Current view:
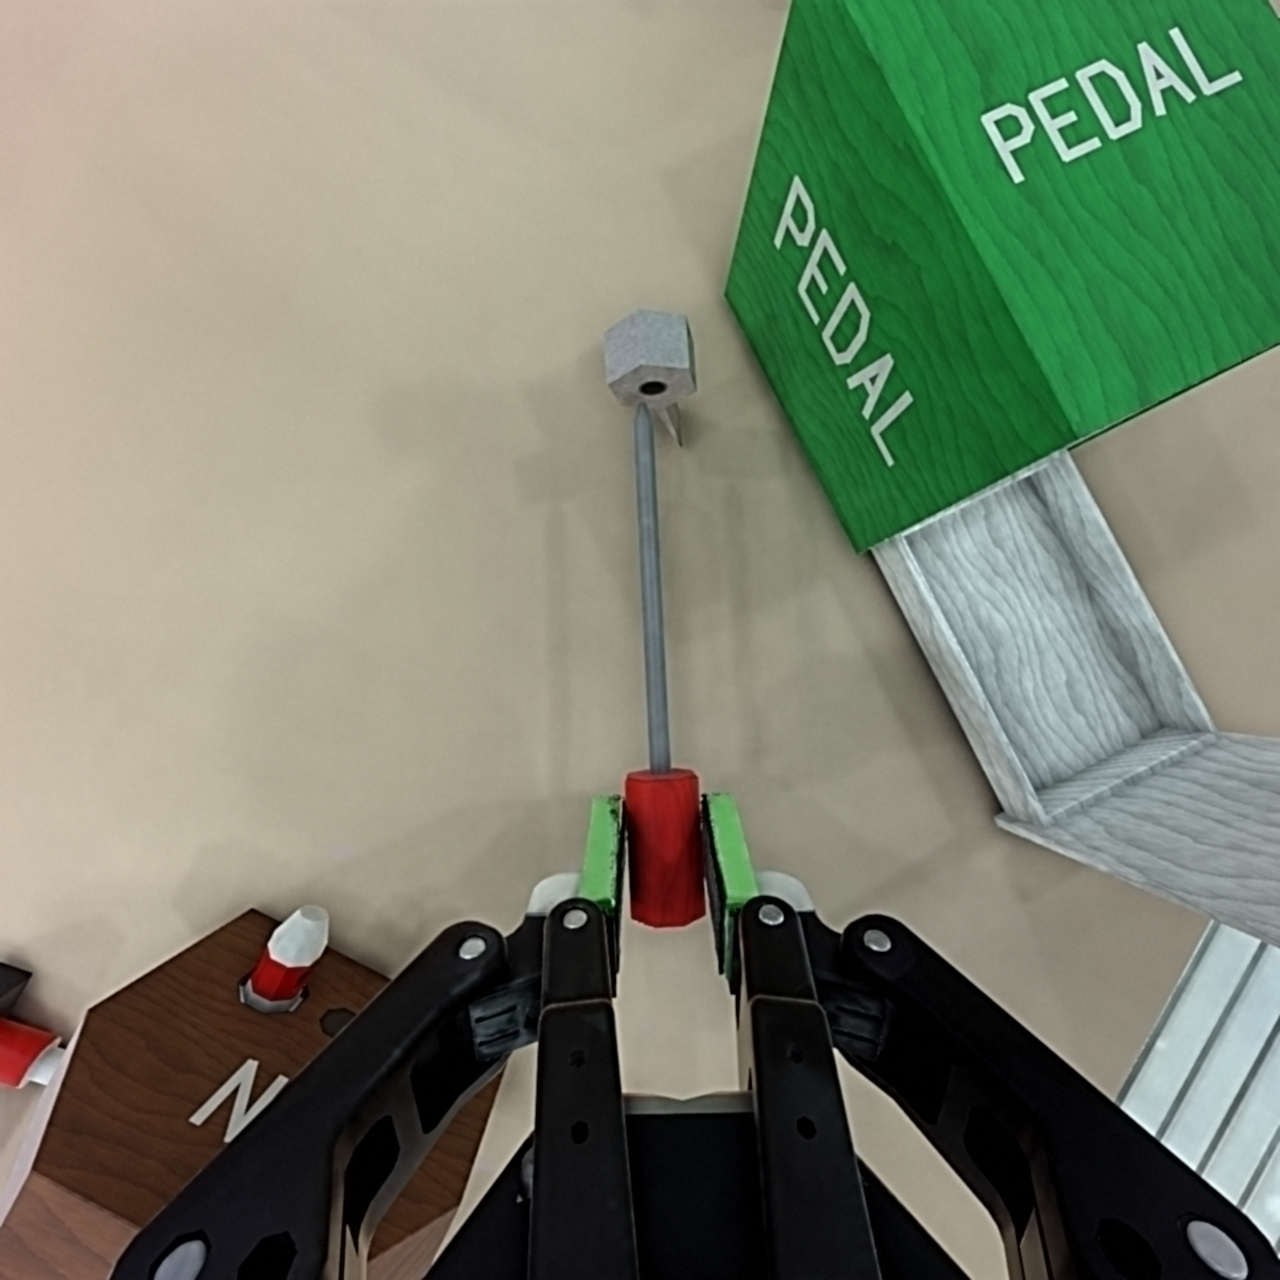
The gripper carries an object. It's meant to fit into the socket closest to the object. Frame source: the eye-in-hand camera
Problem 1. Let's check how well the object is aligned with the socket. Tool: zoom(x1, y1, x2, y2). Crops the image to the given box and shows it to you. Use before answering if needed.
zoom(560, 360, 720, 520)
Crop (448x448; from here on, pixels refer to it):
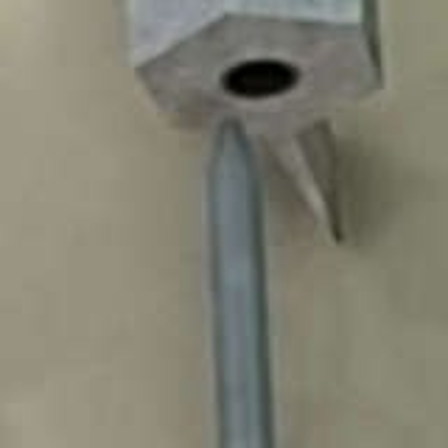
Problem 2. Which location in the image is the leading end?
(229,121)
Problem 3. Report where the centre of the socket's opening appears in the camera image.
(260,79)
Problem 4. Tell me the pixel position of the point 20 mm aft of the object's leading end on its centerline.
(239,307)
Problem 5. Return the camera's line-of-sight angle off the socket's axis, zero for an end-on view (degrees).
63 deg
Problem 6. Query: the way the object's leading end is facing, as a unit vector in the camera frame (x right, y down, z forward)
[-0.05, -1.00, 0.08]
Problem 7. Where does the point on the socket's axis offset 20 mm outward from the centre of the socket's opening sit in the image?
(272,269)
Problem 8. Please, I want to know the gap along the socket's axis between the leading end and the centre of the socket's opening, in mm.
3.3 mm
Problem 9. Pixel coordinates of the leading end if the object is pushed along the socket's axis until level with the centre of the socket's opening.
(227,91)
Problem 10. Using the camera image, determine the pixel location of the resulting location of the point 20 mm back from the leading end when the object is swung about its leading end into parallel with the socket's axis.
(241,309)
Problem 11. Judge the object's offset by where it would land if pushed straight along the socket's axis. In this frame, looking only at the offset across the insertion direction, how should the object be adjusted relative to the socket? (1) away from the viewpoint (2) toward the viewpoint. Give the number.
2
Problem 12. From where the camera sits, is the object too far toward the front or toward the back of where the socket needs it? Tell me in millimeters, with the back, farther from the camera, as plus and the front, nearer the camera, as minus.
+1.9 mm
